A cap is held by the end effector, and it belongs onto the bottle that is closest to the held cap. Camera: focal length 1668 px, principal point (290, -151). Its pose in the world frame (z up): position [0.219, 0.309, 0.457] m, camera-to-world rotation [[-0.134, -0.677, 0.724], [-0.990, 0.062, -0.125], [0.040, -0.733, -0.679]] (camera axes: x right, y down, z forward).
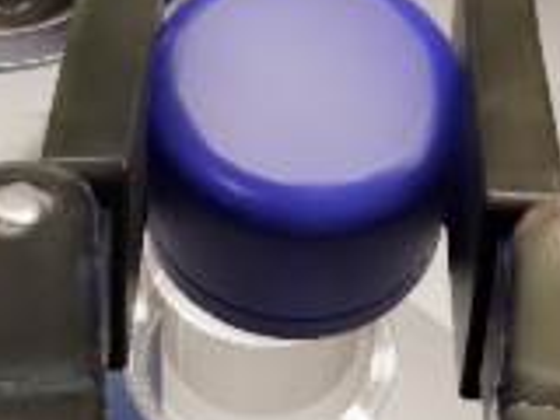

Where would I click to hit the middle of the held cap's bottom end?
(293, 202)

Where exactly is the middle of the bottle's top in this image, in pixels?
(267, 236)

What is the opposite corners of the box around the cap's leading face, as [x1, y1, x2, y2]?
[143, 78, 442, 341]

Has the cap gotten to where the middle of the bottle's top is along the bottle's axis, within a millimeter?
no

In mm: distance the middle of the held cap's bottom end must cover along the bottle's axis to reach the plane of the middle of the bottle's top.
6.6 mm

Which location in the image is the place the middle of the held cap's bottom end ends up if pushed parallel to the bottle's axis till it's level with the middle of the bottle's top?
(290, 240)

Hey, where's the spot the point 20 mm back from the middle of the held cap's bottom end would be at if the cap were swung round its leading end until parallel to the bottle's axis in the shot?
(302, 73)

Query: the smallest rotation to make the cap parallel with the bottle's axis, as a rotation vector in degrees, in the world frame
[0, 4, 0]

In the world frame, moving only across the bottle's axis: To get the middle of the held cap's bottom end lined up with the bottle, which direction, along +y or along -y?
+y

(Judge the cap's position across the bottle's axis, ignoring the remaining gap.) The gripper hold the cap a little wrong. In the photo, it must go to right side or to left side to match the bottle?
Left side

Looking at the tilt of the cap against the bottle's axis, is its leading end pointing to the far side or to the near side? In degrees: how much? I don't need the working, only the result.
far side, 4°

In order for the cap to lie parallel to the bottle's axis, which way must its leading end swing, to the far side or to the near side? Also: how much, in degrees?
near side, 4°

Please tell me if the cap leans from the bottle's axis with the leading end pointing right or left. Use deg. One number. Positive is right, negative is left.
-1

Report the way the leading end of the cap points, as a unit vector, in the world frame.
[0.08, 0.00, -1.00]

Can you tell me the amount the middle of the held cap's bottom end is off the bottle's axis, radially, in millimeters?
2.5 mm
